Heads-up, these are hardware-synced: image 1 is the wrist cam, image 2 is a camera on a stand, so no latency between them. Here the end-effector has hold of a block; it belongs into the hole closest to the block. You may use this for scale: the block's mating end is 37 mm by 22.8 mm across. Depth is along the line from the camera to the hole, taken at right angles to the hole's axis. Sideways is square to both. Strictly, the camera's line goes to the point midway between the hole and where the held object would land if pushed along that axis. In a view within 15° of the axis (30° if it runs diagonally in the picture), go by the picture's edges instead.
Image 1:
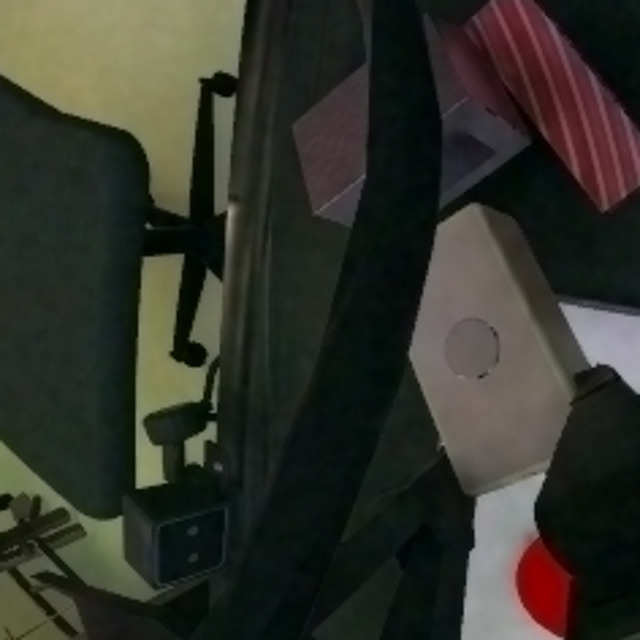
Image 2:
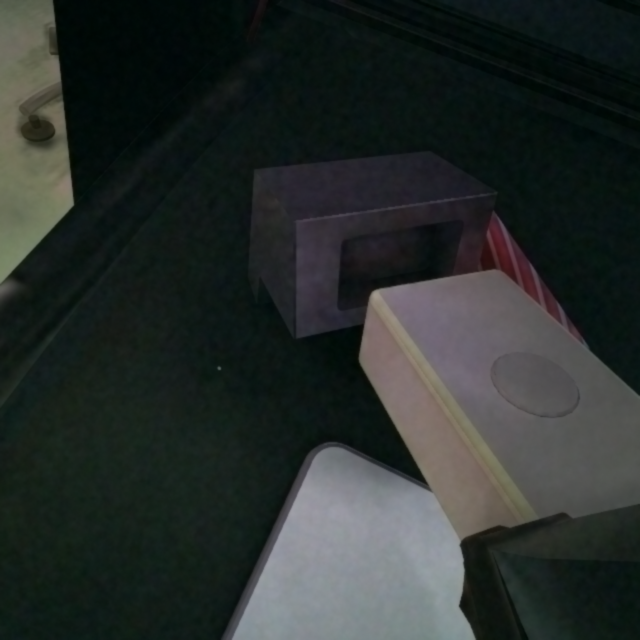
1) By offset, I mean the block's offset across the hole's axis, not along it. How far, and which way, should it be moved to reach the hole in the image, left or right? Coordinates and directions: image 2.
3 mm right

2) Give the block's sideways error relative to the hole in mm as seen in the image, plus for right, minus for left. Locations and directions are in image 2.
-3 mm

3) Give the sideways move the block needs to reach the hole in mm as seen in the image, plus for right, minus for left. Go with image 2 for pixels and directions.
+3 mm

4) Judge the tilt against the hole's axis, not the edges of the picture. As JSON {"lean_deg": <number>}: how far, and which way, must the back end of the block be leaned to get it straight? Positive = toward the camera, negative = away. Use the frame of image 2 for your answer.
{"lean_deg": 2}

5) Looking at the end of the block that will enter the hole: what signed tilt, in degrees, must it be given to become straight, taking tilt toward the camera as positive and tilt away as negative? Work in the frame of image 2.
-2°

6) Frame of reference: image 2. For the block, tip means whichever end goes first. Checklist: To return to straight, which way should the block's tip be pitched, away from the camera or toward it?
The tip should be pitched 2° away from the camera.

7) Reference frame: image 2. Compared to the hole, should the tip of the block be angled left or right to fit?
Left.
